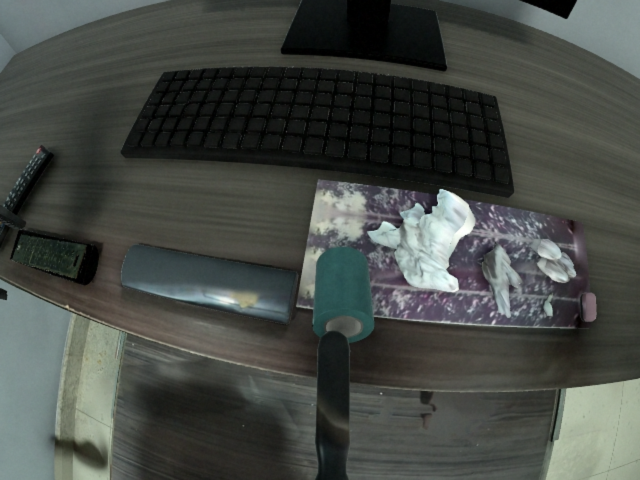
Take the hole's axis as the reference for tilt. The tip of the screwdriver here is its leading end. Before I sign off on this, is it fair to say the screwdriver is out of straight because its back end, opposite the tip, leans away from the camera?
Yes
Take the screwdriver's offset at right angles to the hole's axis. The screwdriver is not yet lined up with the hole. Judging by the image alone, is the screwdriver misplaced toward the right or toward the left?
Toward the left
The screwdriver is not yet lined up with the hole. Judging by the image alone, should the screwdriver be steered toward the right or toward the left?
Toward the right
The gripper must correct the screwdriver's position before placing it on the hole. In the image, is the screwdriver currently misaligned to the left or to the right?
To the left
